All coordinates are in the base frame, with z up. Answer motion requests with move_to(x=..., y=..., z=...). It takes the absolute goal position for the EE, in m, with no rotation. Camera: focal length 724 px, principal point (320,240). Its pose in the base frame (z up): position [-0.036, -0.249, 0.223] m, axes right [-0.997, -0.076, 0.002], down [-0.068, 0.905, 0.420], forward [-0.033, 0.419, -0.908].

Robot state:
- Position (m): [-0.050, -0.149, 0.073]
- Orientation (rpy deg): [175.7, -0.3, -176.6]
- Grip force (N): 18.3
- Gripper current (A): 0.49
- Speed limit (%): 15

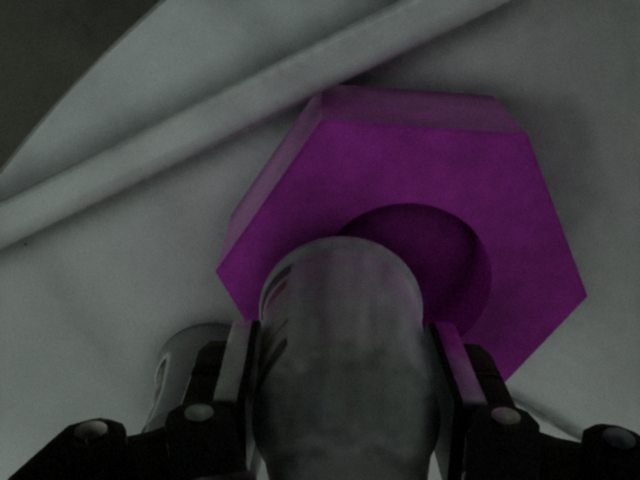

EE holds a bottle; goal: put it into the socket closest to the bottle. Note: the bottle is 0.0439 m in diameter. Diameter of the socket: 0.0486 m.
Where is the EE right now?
[-0.050, -0.149, 0.073]

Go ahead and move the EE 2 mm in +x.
move_to(x=-0.048, y=-0.149, z=0.073)
